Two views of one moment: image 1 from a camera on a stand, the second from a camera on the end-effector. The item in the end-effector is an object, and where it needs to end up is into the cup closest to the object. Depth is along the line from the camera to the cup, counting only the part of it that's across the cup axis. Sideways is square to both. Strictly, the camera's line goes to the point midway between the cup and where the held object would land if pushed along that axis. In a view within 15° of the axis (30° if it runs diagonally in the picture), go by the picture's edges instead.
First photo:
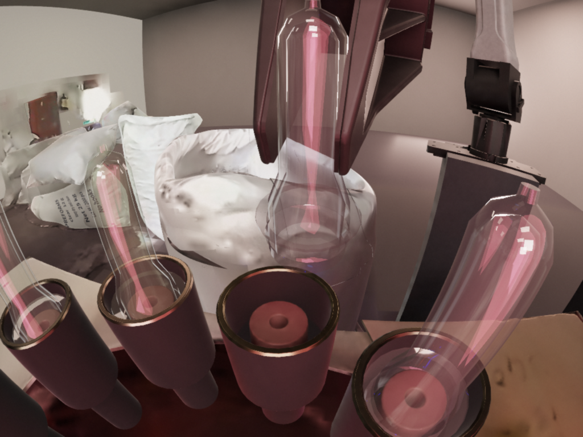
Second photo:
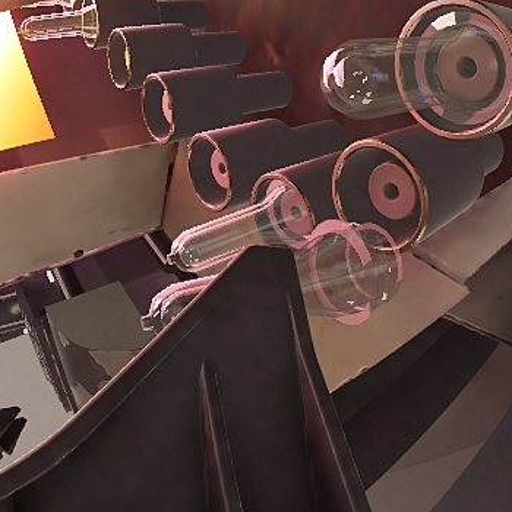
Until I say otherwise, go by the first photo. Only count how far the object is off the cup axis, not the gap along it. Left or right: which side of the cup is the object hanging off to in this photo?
right
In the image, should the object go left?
Yes
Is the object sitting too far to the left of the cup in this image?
No
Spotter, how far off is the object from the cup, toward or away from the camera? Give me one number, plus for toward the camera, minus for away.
-14.7 mm
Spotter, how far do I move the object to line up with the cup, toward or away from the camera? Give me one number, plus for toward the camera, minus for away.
+14.7 mm
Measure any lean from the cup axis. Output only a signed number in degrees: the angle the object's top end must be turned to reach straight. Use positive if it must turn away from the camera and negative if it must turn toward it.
11
